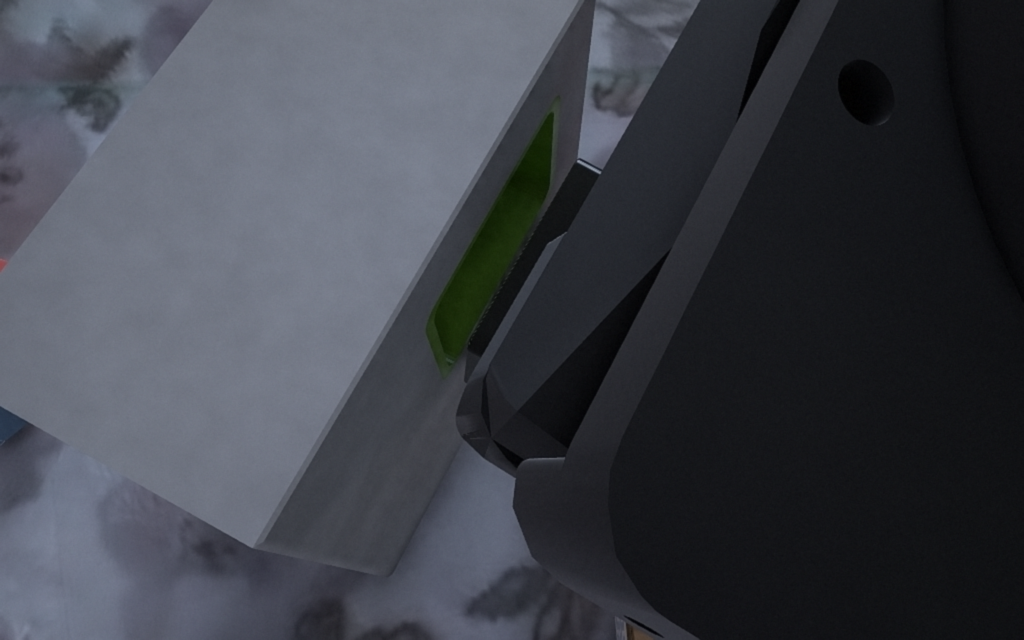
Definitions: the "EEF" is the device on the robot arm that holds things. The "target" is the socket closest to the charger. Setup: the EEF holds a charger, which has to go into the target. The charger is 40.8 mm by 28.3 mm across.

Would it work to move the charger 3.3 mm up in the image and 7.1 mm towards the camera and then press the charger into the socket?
No. Tilt the charger's back end 3° up in the image and 5° towards the camera, pivoting on its leading end. Then make that move, and push it straight in.

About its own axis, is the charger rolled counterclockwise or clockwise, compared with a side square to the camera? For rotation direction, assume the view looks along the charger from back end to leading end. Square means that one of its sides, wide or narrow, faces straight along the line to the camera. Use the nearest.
Clockwise

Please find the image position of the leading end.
[517, 272]

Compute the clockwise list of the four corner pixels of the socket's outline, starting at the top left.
[554, 103], [549, 191], [449, 370], [432, 315]

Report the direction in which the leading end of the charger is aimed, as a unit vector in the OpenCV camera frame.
[-0.88, -0.48, 0.07]

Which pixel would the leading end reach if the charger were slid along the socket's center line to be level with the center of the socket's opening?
[499, 264]
